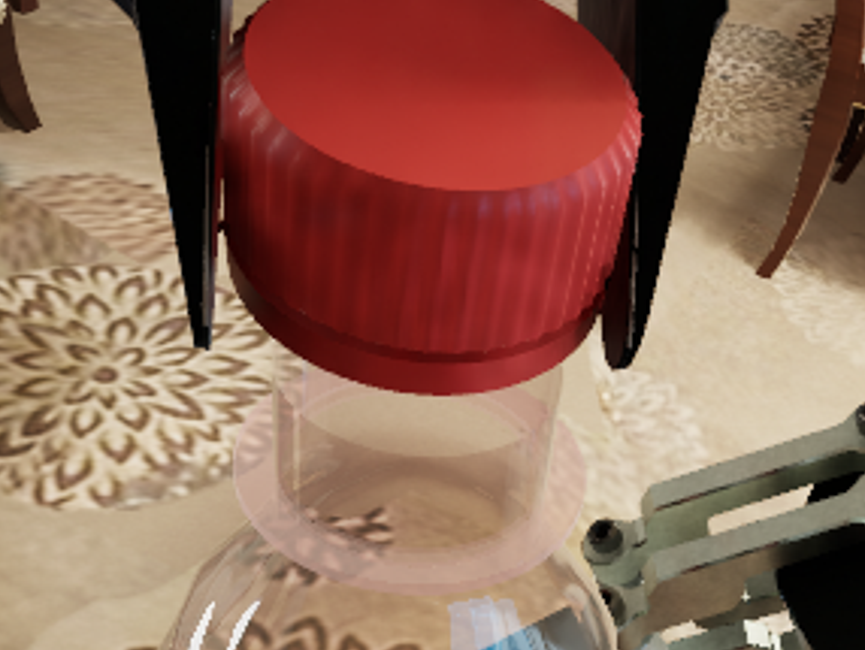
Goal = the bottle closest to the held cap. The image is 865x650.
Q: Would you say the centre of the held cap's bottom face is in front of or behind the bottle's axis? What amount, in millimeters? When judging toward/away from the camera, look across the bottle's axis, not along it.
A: 0.1 mm in front

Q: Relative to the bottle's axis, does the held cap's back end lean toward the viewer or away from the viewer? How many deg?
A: 8 degrees toward

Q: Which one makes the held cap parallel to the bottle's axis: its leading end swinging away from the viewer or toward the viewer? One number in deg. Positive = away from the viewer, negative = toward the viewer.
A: -8

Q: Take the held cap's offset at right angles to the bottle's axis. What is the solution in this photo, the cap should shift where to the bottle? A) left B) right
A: B

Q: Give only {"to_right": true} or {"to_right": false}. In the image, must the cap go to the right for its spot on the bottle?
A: {"to_right": true}
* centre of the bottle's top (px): [413, 458]
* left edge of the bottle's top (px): [232, 441]
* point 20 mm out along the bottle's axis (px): [428, 270]
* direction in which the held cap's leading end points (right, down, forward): [-0.19, 0.59, 0.79]
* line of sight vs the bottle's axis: 50 degrees
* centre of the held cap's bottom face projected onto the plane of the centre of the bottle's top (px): [405, 458]
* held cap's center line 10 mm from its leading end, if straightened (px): [428, 146]
